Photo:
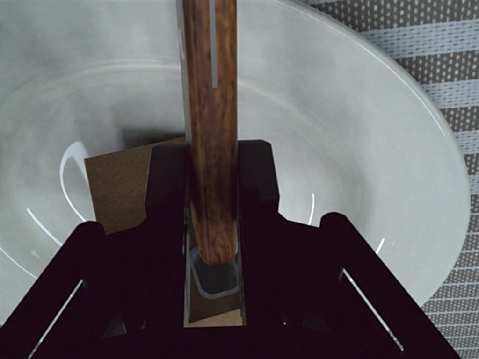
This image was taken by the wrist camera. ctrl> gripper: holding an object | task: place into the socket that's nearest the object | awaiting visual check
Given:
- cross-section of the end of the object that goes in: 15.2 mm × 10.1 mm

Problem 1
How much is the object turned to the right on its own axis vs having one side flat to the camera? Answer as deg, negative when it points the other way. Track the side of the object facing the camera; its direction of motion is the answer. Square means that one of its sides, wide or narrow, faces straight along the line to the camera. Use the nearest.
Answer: +10
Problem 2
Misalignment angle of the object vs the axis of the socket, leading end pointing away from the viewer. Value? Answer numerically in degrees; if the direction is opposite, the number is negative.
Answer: 0
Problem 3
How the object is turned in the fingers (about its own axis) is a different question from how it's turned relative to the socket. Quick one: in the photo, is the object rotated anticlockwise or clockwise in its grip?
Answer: It's rotated anticlockwise in its grip.
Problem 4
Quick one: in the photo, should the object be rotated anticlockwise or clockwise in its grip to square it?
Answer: It should be rotated clockwise in its grip.
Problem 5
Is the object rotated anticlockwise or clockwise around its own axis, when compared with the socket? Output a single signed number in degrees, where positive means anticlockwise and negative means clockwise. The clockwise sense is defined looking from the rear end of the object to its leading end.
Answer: -5
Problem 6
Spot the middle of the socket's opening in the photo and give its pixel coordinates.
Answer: x=215, y=268
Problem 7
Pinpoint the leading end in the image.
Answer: x=215, y=246
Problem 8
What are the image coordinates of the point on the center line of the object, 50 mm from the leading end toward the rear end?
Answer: x=209, y=98
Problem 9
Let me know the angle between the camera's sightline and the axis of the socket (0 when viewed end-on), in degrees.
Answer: 35°
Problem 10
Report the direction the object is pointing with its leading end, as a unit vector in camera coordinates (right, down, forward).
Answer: [-0.01, 0.69, 0.73]
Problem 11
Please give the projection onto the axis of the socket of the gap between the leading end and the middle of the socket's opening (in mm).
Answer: 13 mm
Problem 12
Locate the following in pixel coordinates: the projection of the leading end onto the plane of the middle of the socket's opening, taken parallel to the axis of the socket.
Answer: x=216, y=274
